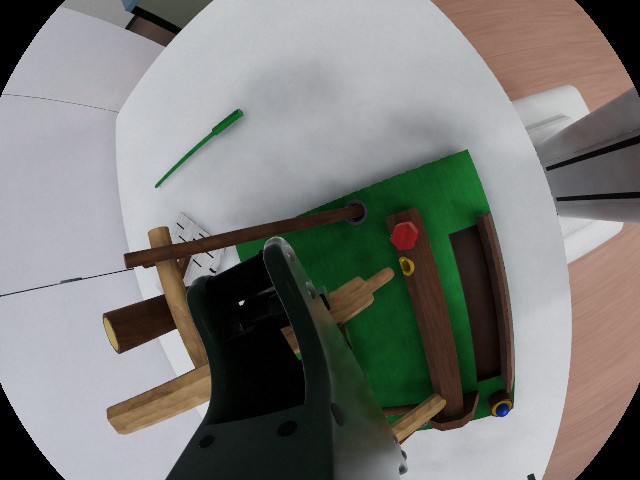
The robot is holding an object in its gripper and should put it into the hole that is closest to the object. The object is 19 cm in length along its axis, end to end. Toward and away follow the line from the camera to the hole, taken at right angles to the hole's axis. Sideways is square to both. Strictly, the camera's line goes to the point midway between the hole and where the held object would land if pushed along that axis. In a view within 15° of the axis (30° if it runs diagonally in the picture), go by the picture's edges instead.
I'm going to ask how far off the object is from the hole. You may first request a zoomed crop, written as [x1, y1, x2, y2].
[310, 220, 430, 340]
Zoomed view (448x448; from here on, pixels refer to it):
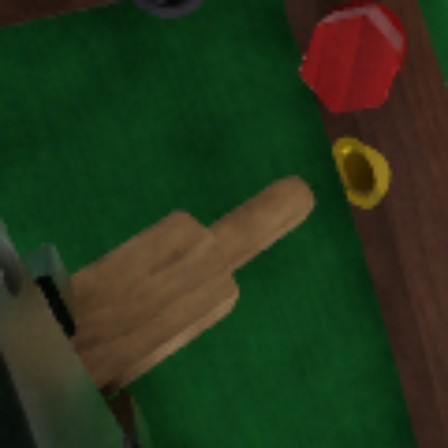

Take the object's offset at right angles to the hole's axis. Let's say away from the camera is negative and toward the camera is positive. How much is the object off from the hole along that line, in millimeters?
+7 mm
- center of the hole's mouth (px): (356, 172)
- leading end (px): (301, 192)
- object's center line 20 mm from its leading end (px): (214, 253)
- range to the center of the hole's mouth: 16.8 cm
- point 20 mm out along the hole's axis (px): (273, 214)
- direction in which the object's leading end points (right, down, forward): [0.82, -0.42, 0.39]
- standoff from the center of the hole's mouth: 17 mm
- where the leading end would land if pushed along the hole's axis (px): (375, 155)
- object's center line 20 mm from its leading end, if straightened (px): (204, 238)
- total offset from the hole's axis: 8 mm
